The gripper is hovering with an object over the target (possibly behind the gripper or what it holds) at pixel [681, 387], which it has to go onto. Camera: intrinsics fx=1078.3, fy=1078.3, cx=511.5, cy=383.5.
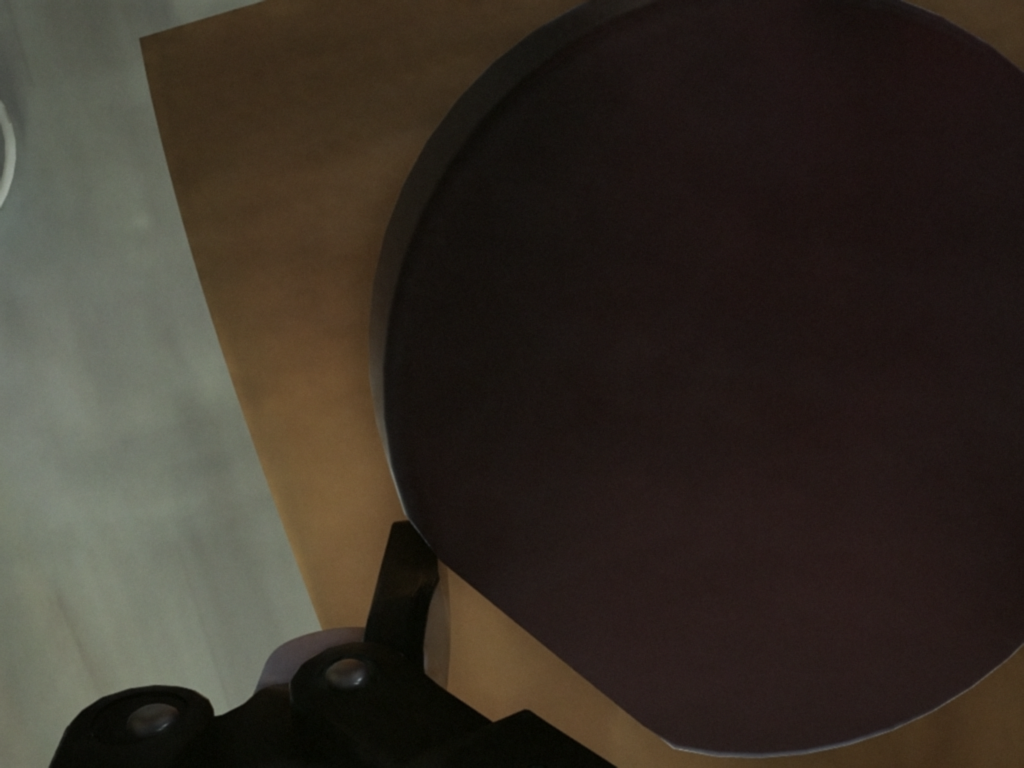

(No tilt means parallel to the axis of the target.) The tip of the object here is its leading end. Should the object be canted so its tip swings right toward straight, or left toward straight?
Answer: Left
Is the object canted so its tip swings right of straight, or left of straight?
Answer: Right
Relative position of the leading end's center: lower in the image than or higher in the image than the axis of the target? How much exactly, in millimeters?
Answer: 10.5 mm higher
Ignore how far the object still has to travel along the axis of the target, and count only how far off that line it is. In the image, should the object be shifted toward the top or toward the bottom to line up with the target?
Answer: Toward the bottom
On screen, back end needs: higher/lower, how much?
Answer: Higher, 5°
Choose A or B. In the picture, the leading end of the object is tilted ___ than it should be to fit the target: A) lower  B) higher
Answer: B
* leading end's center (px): (718, 365)
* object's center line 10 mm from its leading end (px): (735, 387)
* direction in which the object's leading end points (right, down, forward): [-0.03, -0.30, 0.95]
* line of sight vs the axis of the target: 20 deg
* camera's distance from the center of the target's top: 18.5 cm
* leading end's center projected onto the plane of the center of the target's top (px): (658, 326)
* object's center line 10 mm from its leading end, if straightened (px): (741, 380)
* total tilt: 7 deg
